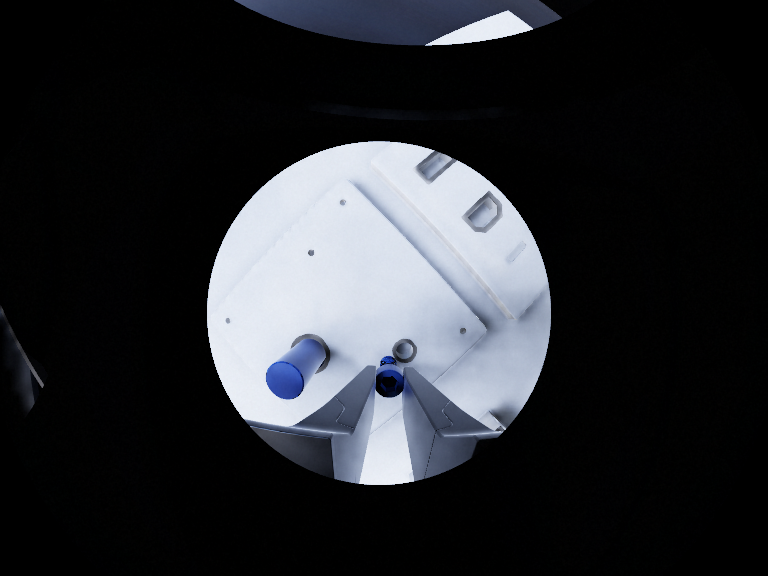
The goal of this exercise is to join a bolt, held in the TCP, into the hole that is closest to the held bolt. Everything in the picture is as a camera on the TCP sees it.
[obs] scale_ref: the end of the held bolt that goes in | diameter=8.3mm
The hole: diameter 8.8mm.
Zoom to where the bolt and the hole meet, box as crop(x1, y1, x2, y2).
crop(320, 320, 420, 420)
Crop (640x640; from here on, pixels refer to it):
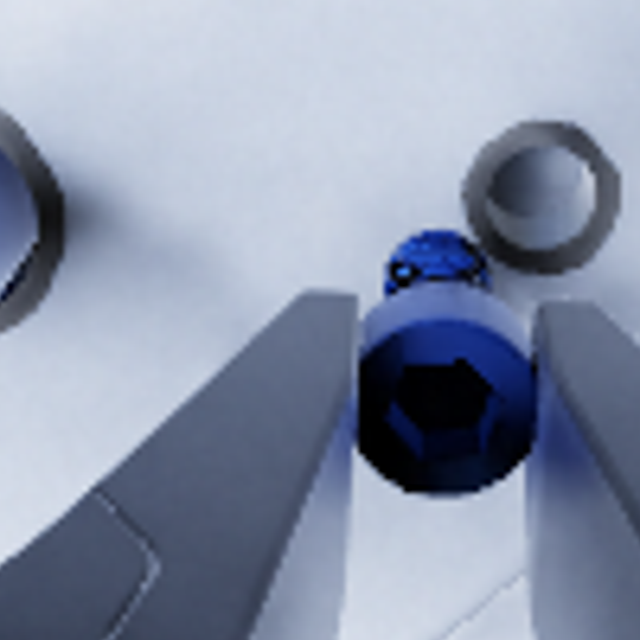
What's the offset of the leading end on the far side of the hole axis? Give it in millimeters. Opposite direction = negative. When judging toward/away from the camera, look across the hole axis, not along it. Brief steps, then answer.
Leading end at [437, 276], hole at [542, 198]
Gap along the axis ≈ 1.1 mm
Pushed straight in, it lands at [436, 272]
Its miss has a component of 49.9 px further from the camera
Scale that way ≈ 11.91 px/mm
Offset = 49.9 / 11.91 = 4.2 mm
Answer: 4.2
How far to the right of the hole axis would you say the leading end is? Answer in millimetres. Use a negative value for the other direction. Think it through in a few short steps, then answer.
Leading end at [437, 276], hole at [542, 198]
Gap along the axis ≈ 1.1 mm
Pushed straight in, it lands at [436, 272]
Its miss has a component of 118.7 px to the left
Scale that way ≈ 12.55 px/mm
Offset = 118.7 / 12.55 = 9.5 mm
Answer: -9.5
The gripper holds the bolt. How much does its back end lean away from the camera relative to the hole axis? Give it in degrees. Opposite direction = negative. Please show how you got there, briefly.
Leading end at [437, 276]
20 mm back along its center line: [442, 365]
If it were straight, that would be at [445, 362]
The difference has a component of 2.3 px further from the camera
At about 13.47 px/mm, that's 2.3 / 13.47 = 0.2 mm
Its back end leans asin(0.2 / 20) = 1° that way, so its leading end points nearer to the camera
Answer: 1
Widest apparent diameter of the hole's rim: 111 px
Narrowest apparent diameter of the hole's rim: 105 px
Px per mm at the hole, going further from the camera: 12.0
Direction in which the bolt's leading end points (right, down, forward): [0.00, -0.04, 1.00]
